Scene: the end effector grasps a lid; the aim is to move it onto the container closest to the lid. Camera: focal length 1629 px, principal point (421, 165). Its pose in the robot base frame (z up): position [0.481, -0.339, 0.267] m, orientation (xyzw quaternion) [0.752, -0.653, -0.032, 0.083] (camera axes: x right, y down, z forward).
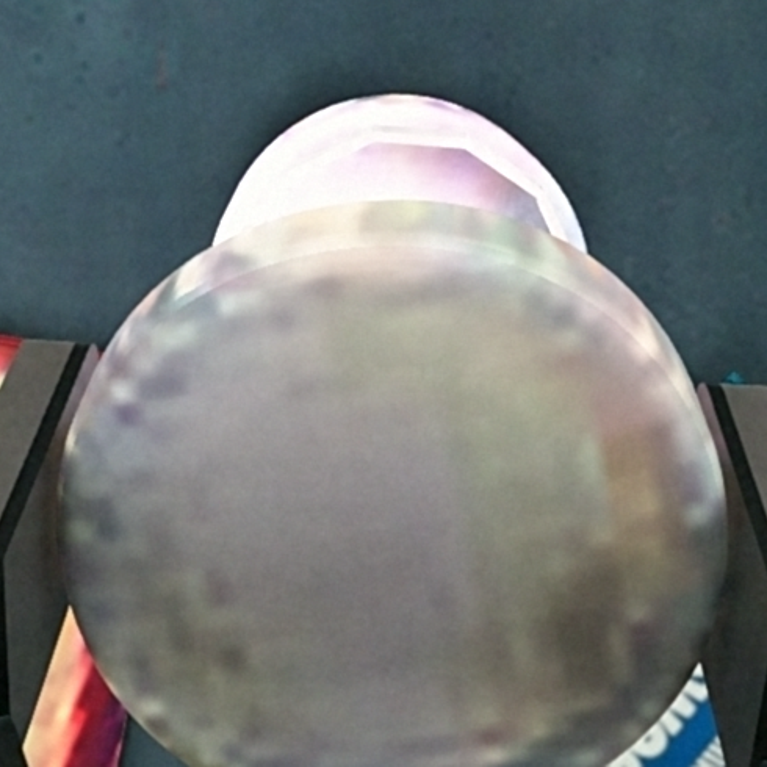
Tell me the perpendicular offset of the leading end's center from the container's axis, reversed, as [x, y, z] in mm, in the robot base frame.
[-4.9, -6.6, 0.0]
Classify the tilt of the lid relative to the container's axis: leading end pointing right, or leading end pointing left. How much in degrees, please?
3.9° right
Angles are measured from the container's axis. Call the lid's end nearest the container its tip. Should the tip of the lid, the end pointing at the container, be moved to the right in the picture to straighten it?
No
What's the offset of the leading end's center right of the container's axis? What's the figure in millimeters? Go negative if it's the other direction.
-5.8
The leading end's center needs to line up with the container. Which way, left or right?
right
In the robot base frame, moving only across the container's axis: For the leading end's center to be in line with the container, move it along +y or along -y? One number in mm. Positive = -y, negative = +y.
6.6
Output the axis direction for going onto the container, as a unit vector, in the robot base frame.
[0.00, 0.00, -1.00]
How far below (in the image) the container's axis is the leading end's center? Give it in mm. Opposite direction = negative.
-5.8
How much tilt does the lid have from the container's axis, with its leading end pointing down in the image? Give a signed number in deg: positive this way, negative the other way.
-9.0
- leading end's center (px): (394, 500)
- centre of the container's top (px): (406, 309)
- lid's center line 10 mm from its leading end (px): (392, 558)
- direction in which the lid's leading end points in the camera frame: [0.01, -0.32, 0.95]
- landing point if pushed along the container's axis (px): (367, 271)
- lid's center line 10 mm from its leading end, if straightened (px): (399, 542)
